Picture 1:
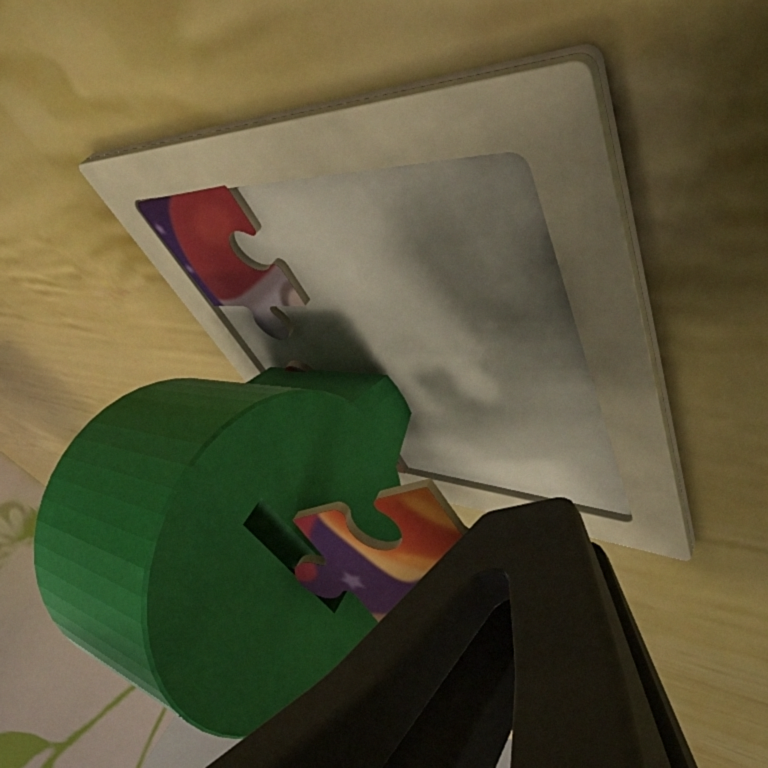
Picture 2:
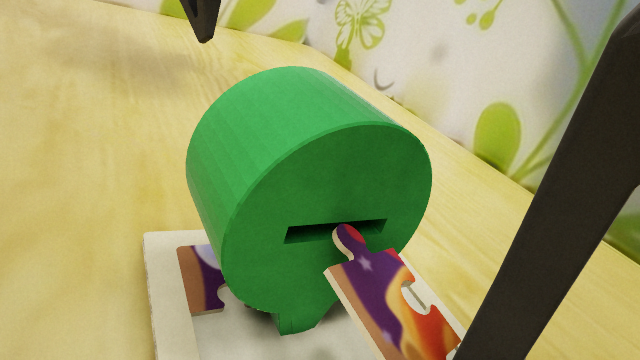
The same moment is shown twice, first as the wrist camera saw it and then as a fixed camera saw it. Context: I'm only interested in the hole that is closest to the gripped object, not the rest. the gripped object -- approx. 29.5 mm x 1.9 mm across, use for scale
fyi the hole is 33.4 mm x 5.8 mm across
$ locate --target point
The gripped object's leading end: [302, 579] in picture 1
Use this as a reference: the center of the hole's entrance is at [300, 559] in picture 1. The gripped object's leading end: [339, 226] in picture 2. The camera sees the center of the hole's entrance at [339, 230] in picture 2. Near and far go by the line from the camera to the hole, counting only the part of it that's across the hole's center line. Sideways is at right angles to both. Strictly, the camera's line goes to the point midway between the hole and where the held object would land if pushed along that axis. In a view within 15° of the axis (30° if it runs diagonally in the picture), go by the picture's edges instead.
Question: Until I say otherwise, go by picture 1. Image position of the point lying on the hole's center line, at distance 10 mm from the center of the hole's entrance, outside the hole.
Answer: [337, 572]
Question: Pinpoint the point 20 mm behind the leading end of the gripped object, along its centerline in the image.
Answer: [382, 566]
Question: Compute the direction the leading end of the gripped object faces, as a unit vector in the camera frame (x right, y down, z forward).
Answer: [-0.76, 0.29, 0.58]
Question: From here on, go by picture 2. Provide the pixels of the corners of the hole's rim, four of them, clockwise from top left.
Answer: [288, 226], [387, 218], [380, 233], [282, 244]
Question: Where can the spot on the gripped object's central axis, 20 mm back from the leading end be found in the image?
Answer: [383, 290]
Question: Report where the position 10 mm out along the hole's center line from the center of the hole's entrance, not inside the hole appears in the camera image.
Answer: [358, 254]
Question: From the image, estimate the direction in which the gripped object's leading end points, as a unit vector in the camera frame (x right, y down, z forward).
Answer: [-0.52, -0.74, 0.42]
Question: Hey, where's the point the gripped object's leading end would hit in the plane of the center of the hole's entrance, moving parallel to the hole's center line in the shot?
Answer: [336, 222]
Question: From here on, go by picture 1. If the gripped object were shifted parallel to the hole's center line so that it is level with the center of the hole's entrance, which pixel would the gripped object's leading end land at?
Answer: [297, 577]
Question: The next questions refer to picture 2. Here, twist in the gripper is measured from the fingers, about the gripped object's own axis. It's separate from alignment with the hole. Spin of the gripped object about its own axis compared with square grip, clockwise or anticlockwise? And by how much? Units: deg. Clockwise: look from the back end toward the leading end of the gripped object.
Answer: 1.0° clockwise
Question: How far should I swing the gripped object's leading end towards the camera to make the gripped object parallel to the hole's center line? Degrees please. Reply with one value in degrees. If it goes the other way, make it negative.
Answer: -20.1
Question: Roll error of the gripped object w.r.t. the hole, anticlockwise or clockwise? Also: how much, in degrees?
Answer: 10.6° clockwise
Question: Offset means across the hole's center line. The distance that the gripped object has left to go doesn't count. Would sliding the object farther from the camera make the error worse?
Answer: No
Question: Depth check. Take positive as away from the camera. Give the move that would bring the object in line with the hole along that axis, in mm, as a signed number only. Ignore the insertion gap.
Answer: +3
